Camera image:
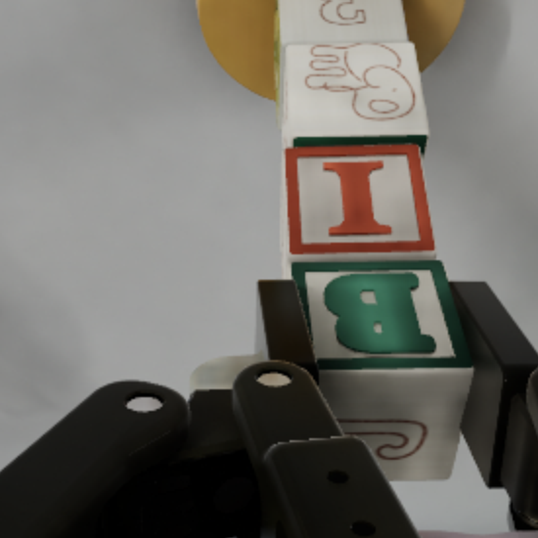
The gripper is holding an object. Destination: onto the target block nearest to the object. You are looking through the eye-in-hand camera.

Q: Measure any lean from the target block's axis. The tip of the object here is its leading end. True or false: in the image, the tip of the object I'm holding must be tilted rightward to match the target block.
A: True
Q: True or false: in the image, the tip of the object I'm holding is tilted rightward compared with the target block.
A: False
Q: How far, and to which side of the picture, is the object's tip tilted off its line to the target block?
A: 3° to the left
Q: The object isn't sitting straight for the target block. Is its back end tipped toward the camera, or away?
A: Toward
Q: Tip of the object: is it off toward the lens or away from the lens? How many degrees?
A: Away from the lens, 15°
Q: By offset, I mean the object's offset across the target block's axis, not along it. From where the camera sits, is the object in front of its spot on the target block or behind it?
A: in front
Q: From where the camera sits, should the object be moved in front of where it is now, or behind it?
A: behind
